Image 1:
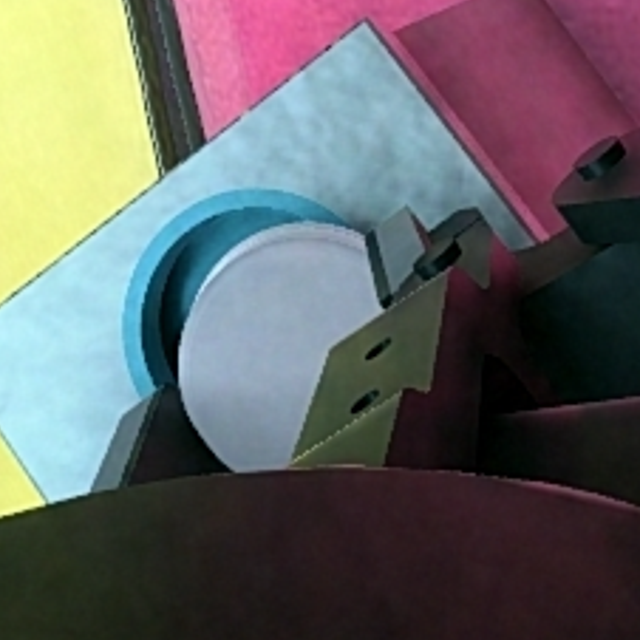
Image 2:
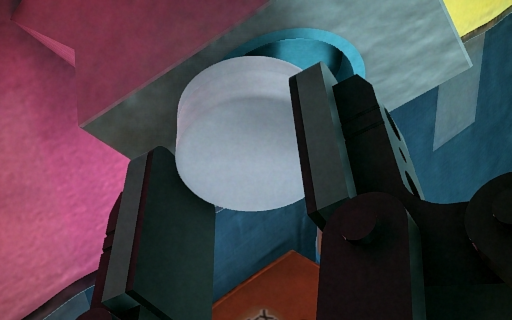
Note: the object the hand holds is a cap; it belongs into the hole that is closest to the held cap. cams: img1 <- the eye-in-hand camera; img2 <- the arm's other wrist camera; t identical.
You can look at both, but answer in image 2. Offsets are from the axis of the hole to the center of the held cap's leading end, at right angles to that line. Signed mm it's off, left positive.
8 mm
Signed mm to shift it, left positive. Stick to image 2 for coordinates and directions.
-8 mm
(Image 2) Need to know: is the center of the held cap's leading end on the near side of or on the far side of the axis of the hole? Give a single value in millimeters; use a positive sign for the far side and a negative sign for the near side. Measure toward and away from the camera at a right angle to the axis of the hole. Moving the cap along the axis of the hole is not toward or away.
-3
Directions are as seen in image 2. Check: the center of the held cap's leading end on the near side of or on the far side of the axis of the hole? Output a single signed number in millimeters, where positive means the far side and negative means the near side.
-3
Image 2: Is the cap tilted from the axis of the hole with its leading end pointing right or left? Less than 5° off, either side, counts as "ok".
Right
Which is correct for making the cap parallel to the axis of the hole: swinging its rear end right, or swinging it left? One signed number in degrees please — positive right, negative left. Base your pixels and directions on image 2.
8
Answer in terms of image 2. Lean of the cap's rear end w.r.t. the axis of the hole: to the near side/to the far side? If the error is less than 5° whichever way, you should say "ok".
Near side
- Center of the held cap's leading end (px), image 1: (307, 341)
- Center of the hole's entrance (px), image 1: (256, 328)
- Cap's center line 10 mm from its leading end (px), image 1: (306, 358)
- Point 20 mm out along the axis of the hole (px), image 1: (218, 347)
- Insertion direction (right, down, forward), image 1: [0.15, 0.08, 0.99]
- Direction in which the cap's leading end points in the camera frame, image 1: [-0.03, 0.00, 1.00]
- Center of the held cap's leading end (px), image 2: (252, 115)
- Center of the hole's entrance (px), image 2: (283, 96)
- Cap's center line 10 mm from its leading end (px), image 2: (253, 147)
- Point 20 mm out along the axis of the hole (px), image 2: (305, 163)
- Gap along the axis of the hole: 6 mm
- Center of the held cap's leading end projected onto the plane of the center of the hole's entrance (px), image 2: (246, 96)
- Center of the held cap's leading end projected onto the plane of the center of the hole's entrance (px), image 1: (316, 335)
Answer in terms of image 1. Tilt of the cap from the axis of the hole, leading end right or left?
Left
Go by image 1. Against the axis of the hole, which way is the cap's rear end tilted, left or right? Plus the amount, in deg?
10° right
